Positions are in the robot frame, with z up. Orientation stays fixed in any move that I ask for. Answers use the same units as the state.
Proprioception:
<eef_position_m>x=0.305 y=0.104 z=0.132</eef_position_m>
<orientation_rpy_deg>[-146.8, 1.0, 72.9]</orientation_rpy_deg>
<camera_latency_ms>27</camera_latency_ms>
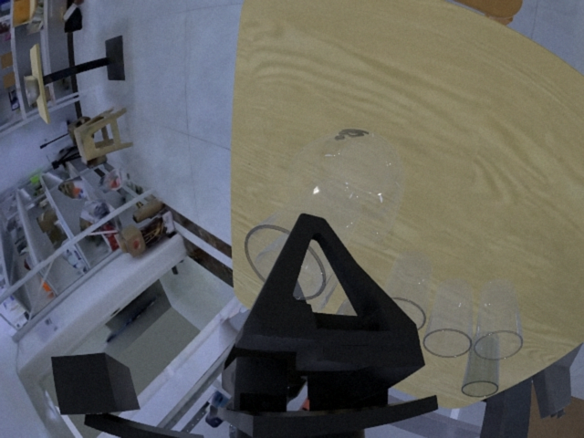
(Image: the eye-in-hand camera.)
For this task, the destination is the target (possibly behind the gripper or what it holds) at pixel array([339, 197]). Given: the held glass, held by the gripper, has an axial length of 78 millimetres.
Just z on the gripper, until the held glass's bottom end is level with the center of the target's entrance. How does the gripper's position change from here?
x=0.000 y=0.000 z=-0.003

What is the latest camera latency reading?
27 ms
